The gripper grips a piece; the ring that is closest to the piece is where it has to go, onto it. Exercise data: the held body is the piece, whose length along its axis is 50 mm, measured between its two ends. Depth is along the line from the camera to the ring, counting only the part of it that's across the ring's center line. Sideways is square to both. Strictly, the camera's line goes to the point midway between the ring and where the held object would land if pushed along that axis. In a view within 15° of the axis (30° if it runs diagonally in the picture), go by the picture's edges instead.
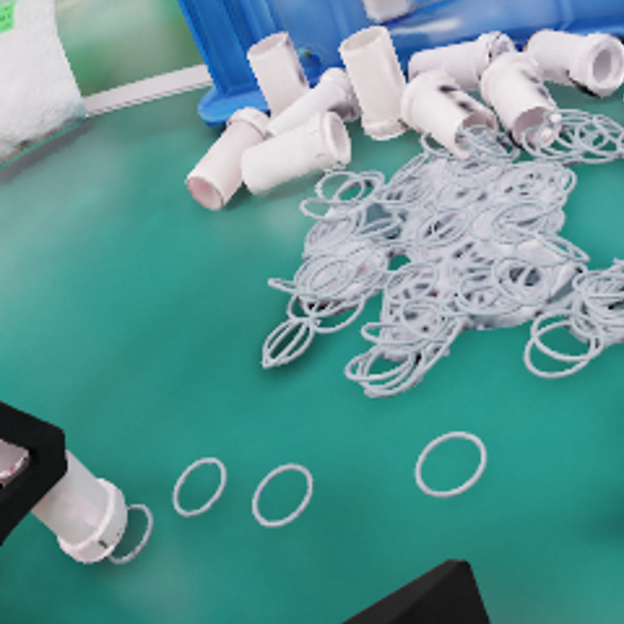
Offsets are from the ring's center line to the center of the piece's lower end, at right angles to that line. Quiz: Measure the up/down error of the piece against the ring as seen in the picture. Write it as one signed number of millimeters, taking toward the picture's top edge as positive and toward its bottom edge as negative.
-6 mm
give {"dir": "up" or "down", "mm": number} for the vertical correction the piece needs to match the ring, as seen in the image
{"dir": "up", "mm": 6}
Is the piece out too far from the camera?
Yes
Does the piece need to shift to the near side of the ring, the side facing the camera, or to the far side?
near
